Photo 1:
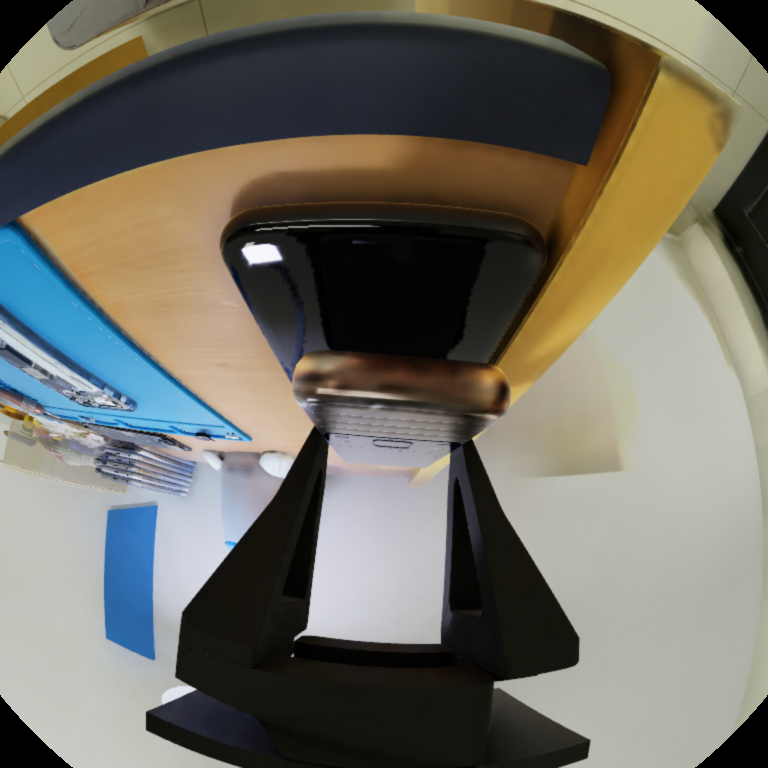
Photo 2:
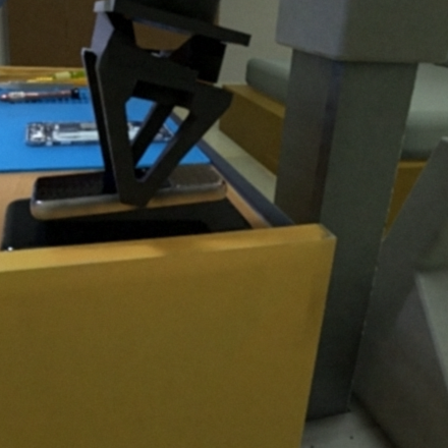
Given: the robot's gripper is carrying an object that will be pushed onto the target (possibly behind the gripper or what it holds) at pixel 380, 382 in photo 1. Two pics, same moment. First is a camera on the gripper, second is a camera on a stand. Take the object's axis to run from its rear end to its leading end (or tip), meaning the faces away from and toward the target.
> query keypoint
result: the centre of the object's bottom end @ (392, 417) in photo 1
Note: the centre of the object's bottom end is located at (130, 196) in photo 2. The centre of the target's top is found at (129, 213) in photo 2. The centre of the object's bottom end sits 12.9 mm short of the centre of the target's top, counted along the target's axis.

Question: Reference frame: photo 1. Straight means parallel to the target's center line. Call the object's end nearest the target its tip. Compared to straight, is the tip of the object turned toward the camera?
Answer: Yes
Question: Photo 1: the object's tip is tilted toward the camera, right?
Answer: yes
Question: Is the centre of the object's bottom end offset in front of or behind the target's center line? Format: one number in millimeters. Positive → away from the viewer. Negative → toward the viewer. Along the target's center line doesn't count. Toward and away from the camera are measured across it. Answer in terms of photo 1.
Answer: -0.1
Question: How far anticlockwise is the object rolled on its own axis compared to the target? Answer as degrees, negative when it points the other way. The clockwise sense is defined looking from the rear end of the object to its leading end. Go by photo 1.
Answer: -1
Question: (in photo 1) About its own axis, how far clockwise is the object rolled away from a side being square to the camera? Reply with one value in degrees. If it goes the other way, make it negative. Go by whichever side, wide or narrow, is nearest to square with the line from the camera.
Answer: 2
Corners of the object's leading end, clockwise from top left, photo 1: (296, 342), (513, 360), (429, 446), (343, 439)
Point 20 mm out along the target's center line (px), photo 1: (378, 437)
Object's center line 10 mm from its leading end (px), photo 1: (390, 446)
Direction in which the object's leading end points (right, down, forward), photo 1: [0.07, -0.94, 0.33]
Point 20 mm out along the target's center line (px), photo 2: (129, 182)
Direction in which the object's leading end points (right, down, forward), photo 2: [0.00, 0.96, 0.29]
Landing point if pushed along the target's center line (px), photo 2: (130, 216)
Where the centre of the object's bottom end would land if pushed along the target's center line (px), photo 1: (393, 382)
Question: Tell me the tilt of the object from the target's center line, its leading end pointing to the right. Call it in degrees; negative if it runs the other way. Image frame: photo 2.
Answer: 4
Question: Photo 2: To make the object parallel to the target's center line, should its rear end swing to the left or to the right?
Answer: Right
